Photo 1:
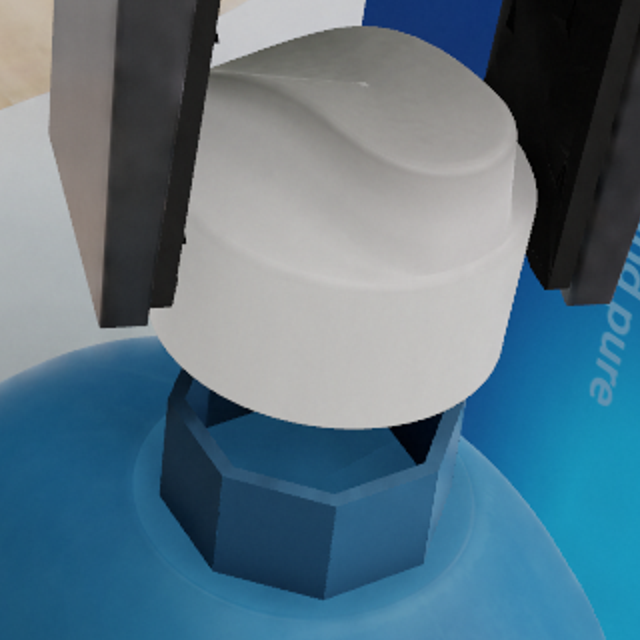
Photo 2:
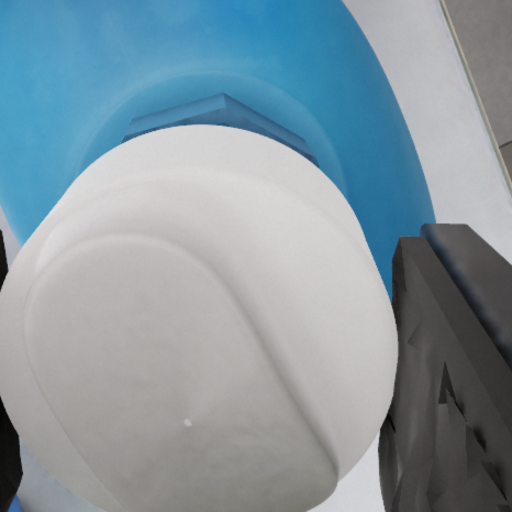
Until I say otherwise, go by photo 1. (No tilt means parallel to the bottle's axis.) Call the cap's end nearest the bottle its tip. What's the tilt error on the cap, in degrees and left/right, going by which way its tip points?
2° left

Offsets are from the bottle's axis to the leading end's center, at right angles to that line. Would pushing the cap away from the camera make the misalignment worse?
Yes

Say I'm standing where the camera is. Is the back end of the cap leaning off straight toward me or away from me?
Away

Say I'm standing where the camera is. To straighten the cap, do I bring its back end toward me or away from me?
Toward

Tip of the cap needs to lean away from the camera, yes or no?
Yes
